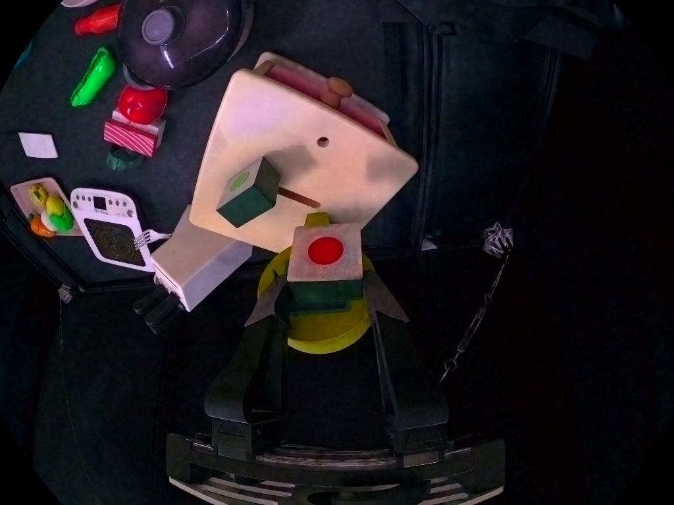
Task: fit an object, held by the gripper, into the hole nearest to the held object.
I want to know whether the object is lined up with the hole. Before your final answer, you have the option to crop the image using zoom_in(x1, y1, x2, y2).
zoom_in(290, 240, 450, 400)
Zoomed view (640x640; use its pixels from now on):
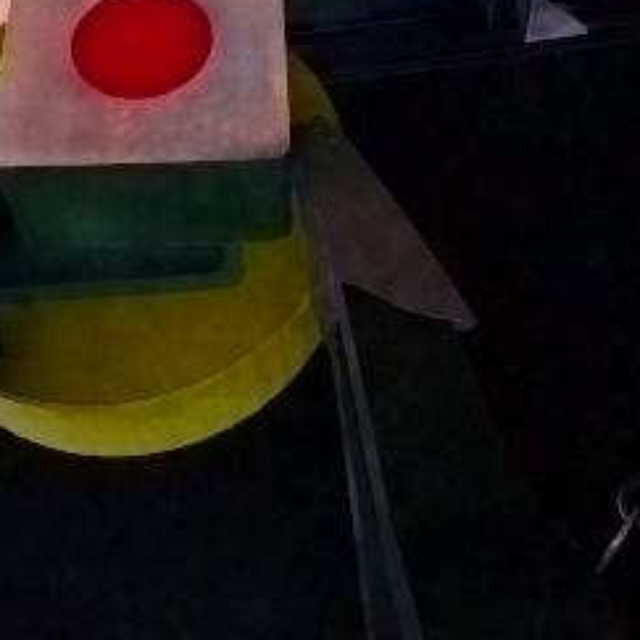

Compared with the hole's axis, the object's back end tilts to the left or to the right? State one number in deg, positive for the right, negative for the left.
0

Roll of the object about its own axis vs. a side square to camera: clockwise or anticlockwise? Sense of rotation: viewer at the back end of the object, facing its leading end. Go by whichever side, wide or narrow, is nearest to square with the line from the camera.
Clockwise

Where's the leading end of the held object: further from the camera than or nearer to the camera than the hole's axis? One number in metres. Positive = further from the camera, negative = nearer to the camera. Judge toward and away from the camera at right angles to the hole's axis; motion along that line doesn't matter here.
-0.0096

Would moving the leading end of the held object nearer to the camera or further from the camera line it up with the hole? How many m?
Further, 0.0096 m

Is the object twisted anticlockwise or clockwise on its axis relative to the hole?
Clockwise

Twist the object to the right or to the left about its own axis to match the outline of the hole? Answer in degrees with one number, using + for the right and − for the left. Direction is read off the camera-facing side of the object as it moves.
3

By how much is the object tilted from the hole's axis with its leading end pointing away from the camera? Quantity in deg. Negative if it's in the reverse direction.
0

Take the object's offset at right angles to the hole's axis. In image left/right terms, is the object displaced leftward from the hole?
No
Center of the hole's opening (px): (101, 175)
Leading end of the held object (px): (160, 132)
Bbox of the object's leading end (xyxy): [23, 28, 292, 248]
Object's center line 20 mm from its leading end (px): (142, 47)
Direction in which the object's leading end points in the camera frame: [0.09, 0.62, 0.78]
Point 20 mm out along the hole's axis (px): (79, 106)
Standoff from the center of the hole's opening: 0.0216 m
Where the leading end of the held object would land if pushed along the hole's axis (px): (176, 207)
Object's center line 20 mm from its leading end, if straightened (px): (141, 46)
